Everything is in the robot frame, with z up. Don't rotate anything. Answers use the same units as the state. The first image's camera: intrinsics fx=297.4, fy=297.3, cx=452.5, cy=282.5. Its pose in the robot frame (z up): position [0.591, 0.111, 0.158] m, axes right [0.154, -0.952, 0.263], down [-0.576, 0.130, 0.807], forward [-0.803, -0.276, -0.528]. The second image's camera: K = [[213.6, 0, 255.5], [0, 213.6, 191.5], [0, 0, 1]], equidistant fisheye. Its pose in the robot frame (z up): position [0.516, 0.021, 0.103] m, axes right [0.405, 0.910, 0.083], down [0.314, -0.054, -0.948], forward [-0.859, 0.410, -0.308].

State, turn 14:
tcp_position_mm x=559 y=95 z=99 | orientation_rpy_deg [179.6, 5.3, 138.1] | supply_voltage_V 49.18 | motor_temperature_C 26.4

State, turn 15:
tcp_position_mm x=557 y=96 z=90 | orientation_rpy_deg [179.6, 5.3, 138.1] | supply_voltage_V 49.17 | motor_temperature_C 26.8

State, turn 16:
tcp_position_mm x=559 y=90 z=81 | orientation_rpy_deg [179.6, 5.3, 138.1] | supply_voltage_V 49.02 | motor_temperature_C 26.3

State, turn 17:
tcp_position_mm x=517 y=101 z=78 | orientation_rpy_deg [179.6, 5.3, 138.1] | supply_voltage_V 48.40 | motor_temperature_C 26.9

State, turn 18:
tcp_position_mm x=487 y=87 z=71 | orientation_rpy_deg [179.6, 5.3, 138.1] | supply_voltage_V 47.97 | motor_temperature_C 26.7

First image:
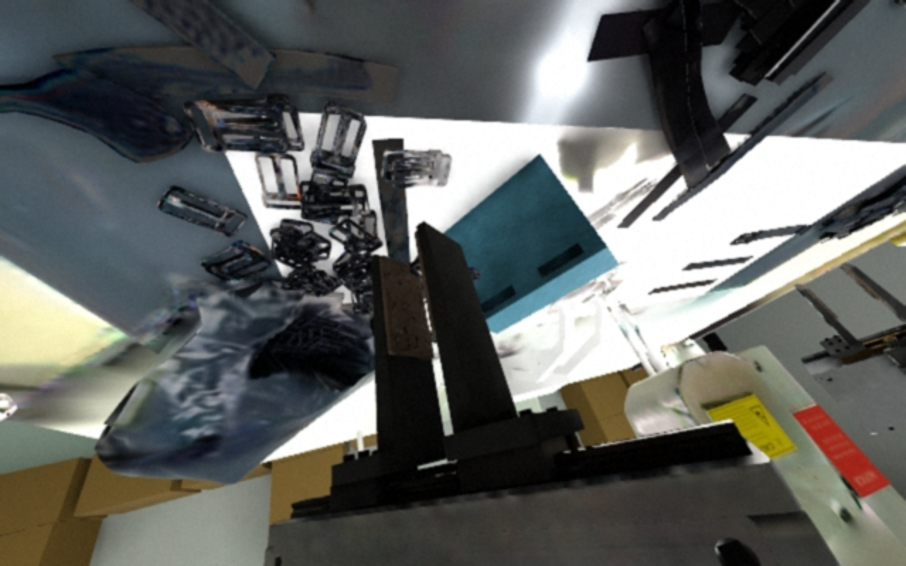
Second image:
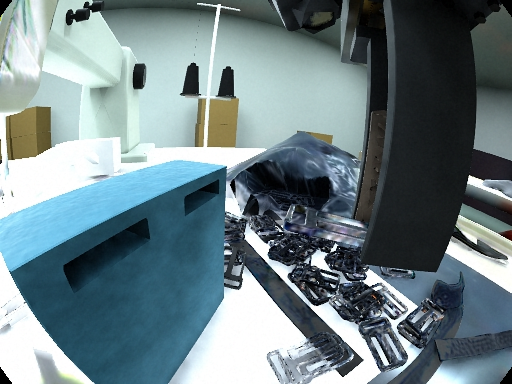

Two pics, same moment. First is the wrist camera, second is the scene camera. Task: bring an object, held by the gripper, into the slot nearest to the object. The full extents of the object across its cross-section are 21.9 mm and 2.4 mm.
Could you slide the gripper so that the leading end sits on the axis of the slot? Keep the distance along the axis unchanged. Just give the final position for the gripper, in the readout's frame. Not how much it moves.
x=486 y=88 z=72
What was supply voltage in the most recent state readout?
47.97 V
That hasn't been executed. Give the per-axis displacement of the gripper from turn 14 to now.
x=-72 y=-8 z=-28
